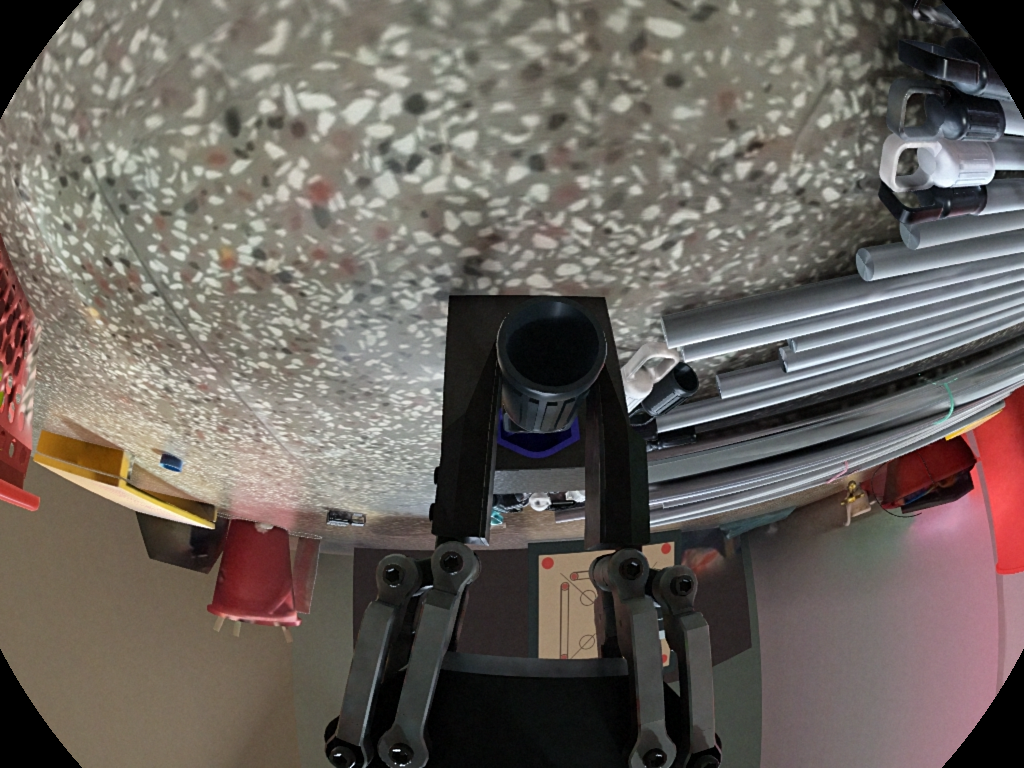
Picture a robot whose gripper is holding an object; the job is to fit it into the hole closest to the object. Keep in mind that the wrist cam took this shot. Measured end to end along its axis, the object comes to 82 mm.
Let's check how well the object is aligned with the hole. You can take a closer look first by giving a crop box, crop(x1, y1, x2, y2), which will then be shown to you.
crop(360, 210, 660, 510)
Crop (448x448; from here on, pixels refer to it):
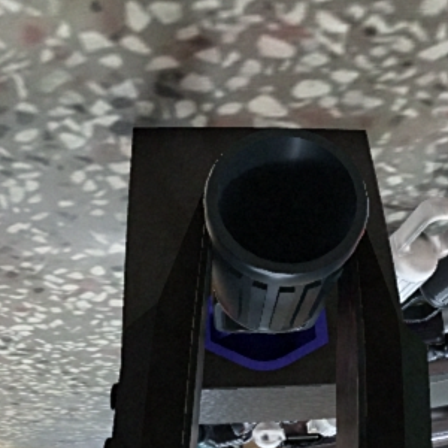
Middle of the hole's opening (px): [262, 322]
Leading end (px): [262, 316]
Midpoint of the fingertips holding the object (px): [278, 201]
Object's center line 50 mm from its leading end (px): [274, 261]
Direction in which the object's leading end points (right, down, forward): [0.01, 0.33, 0.94]
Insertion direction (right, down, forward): [-0.05, 0.48, 0.88]
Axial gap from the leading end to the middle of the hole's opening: 5 mm
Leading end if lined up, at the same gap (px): [264, 316]
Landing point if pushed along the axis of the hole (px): [260, 323]
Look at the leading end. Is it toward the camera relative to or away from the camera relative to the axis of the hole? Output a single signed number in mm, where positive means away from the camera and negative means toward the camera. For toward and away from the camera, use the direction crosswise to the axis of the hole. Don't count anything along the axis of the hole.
0
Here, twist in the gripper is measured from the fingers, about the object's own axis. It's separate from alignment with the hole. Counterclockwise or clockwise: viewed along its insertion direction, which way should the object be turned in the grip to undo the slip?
It should be turned clockwise in the grip.
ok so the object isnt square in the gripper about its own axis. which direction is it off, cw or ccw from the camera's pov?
ccw
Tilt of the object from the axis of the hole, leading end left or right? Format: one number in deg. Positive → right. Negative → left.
+0.7
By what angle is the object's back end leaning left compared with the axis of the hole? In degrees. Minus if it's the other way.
+0.7
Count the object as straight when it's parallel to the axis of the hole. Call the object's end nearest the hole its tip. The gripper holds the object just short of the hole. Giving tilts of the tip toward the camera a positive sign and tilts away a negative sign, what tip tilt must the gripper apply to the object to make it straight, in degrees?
+9.7°
